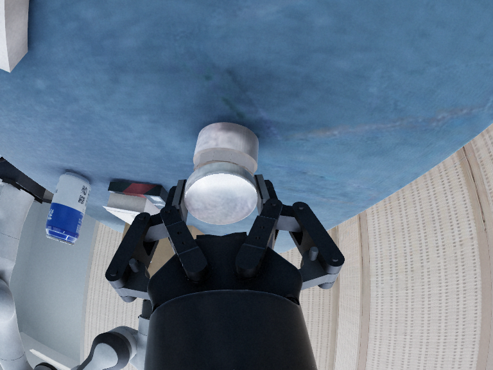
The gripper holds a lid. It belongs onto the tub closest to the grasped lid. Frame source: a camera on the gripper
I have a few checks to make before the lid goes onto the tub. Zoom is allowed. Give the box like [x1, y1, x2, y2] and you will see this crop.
[160, 130, 280, 250]
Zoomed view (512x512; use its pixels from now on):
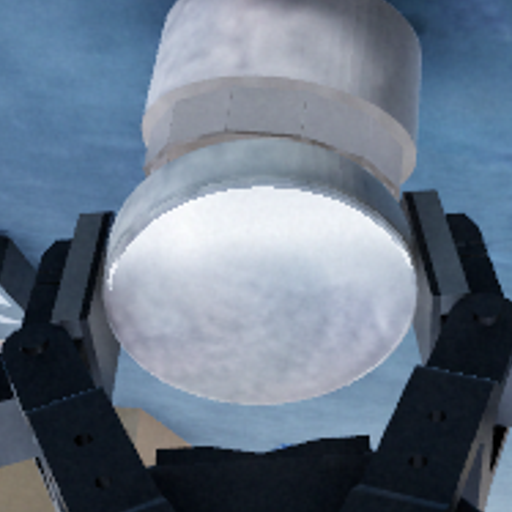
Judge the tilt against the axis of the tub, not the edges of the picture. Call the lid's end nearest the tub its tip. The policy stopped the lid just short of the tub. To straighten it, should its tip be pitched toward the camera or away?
Its tip should be pitched toward the camera.
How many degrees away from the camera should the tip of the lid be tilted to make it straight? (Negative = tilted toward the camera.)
-27°
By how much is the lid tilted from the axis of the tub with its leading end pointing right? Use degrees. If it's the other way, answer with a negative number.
-6
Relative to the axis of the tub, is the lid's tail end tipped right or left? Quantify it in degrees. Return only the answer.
6° right
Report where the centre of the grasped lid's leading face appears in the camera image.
(260, 259)
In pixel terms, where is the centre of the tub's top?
(272, 193)
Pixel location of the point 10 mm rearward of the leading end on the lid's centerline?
(261, 296)
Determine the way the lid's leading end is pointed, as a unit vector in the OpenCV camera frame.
[-0.10, -0.66, 0.75]
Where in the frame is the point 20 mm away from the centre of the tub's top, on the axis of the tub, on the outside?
(259, 287)
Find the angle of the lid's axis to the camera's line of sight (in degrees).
42
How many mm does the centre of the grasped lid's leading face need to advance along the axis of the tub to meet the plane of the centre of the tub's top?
15.2 mm
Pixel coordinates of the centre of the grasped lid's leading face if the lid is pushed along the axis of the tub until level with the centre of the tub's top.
(269, 188)
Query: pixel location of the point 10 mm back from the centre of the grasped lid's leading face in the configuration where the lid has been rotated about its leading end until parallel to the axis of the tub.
(254, 309)
